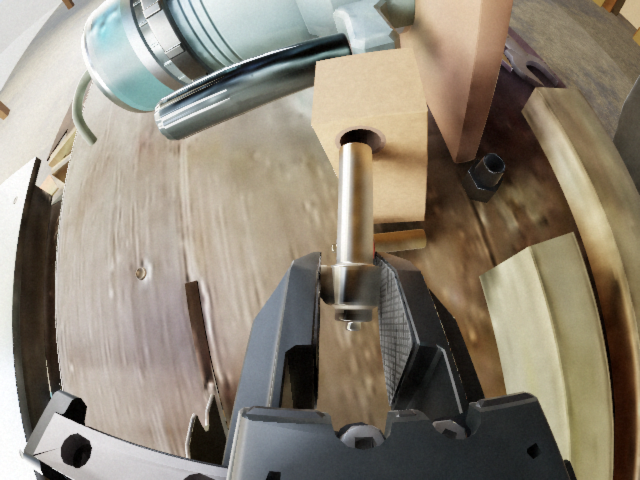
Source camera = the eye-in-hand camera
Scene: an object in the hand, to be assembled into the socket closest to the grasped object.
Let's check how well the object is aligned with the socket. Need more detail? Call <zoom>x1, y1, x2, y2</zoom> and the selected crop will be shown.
<zoom>280, 110, 480, 310</zoom>
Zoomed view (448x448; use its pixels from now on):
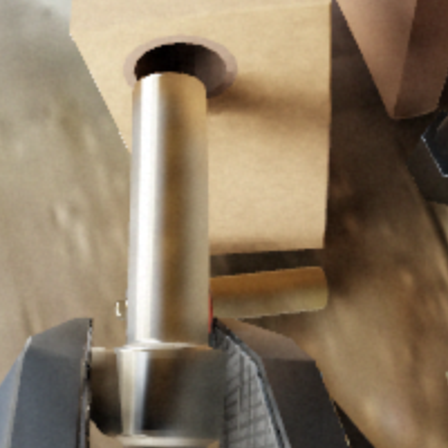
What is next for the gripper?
Swing the object's rear end 6 degrees nearer to the camera, pivoting on its leading end. Shift the object 2 mm to the right and 2 mm nearer to the camera. Then guide it straight in.
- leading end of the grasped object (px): x=169, y=88
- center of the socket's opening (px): x=180, y=71
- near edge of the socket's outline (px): x=179, y=42
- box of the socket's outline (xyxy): [134, 42, 226, 97]
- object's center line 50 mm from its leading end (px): x=165, y=403
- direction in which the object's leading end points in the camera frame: [0.04, -0.98, 0.21]
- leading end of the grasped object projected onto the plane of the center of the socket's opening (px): x=169, y=80
